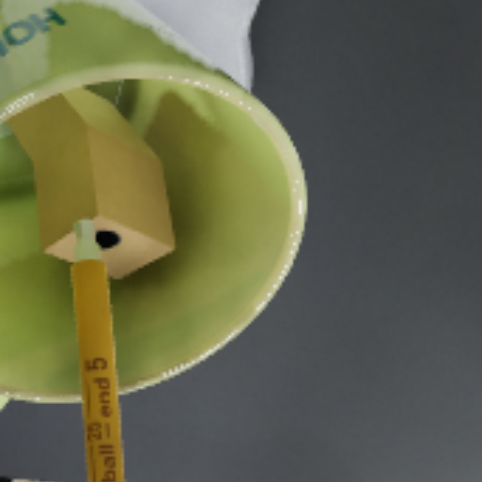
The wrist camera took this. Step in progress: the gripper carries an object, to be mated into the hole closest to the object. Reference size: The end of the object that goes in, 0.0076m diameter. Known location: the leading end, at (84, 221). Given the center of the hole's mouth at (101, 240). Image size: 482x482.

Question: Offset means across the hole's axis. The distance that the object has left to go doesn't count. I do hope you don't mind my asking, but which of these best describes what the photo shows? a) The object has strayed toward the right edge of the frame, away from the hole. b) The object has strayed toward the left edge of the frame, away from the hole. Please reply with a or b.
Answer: b
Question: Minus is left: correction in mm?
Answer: 3 mm
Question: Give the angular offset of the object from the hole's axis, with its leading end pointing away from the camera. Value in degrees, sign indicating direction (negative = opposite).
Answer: -6
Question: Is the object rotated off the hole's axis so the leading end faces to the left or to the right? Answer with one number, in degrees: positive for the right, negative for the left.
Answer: 0
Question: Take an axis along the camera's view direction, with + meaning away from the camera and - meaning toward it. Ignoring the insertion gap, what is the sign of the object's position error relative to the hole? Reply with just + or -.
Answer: -
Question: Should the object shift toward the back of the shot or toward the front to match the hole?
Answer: Toward the back
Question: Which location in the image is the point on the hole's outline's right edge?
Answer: (119, 238)
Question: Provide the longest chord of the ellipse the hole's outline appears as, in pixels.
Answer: 36
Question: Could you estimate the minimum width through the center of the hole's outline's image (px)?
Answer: 18
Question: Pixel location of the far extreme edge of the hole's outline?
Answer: (102, 249)
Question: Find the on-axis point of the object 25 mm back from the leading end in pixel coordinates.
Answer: (94, 322)
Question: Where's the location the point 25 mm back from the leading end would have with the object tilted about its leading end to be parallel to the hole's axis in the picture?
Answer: (94, 318)
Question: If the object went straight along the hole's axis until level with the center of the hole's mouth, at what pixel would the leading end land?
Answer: (83, 215)
